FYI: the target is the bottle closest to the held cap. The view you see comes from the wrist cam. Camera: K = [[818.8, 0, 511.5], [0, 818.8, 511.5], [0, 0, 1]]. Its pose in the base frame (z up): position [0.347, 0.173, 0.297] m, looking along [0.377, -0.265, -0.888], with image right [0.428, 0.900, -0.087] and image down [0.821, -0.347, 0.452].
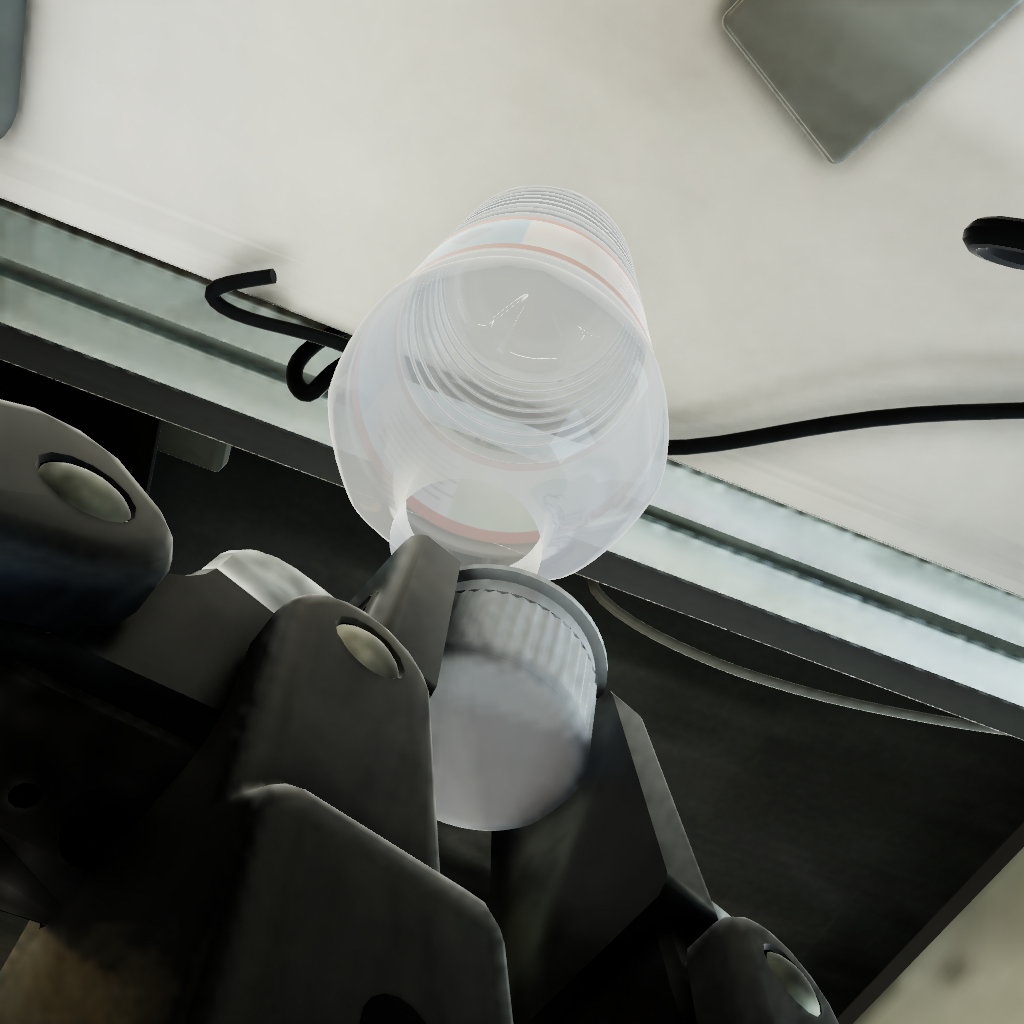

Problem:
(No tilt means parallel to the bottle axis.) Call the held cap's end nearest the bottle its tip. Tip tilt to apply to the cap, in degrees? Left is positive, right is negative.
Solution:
+5.0°
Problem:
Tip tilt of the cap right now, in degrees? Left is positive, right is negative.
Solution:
-5.0°
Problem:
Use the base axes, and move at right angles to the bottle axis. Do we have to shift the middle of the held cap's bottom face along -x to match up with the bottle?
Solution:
Yes
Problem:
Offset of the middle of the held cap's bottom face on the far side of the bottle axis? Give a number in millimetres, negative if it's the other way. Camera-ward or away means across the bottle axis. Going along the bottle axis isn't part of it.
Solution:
2.8
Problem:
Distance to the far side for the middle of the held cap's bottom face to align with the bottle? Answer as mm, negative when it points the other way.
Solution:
-2.8
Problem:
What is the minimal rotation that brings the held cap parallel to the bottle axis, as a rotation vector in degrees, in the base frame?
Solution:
[-3, 4, 0]
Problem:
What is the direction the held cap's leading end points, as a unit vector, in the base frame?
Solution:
[0.07, 0.06, -1.00]
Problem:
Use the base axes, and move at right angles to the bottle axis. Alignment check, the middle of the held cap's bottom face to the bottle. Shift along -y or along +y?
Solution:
-y
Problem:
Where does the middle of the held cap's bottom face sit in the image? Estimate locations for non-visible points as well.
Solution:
(497, 658)
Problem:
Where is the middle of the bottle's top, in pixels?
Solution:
(475, 510)
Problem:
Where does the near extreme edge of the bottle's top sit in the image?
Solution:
(489, 442)
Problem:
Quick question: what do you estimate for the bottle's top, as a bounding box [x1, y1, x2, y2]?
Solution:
[402, 441, 549, 574]
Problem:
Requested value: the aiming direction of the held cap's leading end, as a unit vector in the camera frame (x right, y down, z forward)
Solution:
[0.17, -0.42, 0.89]
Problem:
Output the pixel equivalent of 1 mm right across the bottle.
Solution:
6.3
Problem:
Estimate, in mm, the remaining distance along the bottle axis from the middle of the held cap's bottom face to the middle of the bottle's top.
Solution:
32.1 mm
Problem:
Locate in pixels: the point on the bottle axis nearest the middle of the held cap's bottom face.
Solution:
(443, 628)
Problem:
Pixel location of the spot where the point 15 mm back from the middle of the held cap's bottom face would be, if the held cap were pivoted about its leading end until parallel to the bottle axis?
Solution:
(483, 742)
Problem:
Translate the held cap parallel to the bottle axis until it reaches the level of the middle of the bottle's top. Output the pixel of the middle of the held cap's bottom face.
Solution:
(518, 536)
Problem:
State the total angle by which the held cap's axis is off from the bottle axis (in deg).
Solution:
5.1 deg
